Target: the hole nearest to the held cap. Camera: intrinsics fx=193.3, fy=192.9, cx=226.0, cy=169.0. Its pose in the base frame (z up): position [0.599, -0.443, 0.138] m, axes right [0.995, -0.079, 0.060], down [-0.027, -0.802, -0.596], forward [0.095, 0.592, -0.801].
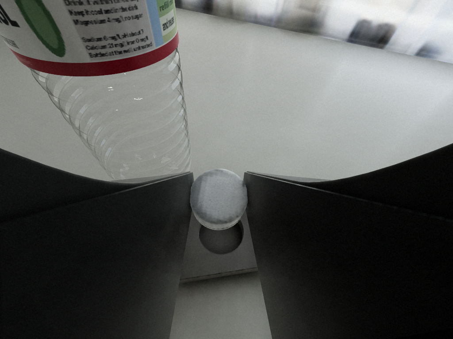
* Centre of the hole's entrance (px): (221, 230)
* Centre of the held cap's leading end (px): (218, 202)
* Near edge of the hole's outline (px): (219, 254)
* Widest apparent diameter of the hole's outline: 45 px
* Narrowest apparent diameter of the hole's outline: 45 px
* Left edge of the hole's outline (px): (198, 228)
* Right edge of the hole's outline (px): (243, 231)
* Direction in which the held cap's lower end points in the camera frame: [-0.05, 0.44, 0.90]
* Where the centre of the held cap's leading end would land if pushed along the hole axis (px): (217, 224)
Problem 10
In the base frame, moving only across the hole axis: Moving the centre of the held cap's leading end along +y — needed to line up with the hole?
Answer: No
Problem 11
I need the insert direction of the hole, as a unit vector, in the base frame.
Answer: [0.00, 0.00, -1.00]
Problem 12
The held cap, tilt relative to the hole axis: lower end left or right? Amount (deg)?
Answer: Right, 0.1°
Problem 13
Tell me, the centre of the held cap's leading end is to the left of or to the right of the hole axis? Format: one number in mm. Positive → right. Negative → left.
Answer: -3
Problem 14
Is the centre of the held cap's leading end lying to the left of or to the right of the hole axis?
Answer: Left
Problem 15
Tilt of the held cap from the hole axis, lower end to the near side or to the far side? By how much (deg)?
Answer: Far side, 10.7°
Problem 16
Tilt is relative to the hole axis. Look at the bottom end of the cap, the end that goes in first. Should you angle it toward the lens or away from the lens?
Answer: toward
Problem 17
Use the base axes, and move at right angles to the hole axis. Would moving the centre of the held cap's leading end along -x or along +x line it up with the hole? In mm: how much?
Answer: +x, 2 mm
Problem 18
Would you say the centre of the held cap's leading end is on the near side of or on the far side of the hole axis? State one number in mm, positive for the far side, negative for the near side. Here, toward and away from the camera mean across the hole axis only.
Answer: 4
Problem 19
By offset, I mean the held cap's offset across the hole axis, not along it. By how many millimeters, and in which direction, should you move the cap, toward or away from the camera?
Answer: 4 mm toward the camera
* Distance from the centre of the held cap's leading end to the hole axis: 5 mm
